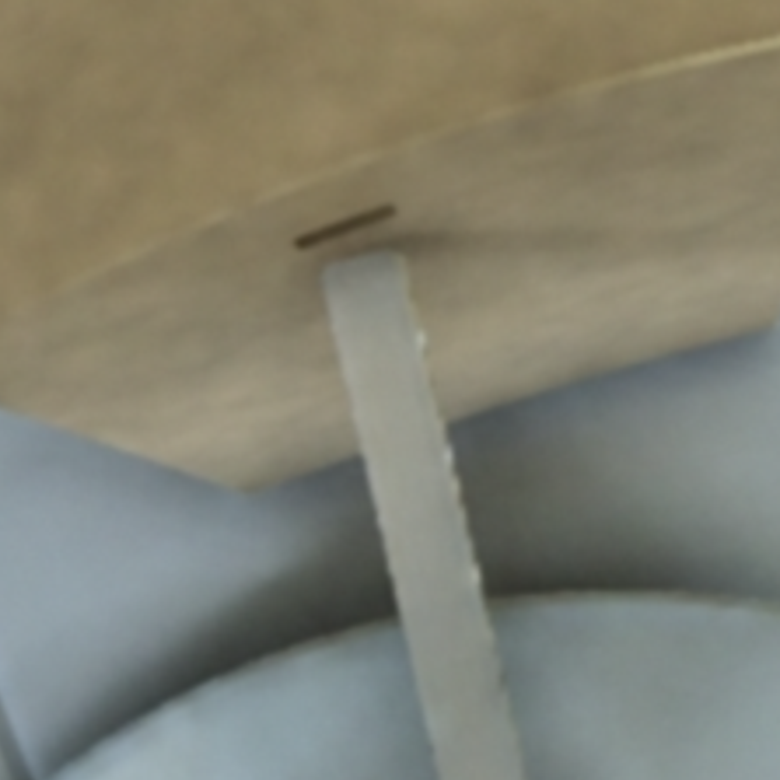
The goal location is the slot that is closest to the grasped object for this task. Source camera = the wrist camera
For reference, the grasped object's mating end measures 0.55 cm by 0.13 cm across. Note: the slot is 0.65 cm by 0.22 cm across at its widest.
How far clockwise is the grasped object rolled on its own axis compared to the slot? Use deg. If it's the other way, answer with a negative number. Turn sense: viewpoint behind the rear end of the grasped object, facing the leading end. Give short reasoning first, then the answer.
Across its leading end, its midline runs from (320, 270) to (400, 247)
Matched to the slot, that would run from (320, 269) to (400, 248)
So it's rolled about 2° counterclockwise
Answer: -2

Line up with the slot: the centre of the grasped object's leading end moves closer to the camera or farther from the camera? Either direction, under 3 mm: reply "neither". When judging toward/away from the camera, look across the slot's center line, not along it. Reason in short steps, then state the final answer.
Leading end at (360, 258), slot at (344, 226)
Gap along the axis ≈ 0.8 mm
Pushed straight in, it lands at (356, 248)
Its miss has a component of 24.4 px farther from the camera
Scale that way ≈ 5.6 px/mm
Offset = 24.4 / 5.6 = 4.4 mm
Answer: closer

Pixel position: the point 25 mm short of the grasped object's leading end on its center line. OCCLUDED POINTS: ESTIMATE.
(444, 626)

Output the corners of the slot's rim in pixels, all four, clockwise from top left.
(289, 240), (392, 202), (399, 214), (299, 251)

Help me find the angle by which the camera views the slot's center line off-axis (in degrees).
68°

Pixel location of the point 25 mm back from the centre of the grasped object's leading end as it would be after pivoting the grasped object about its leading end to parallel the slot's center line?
(481, 615)
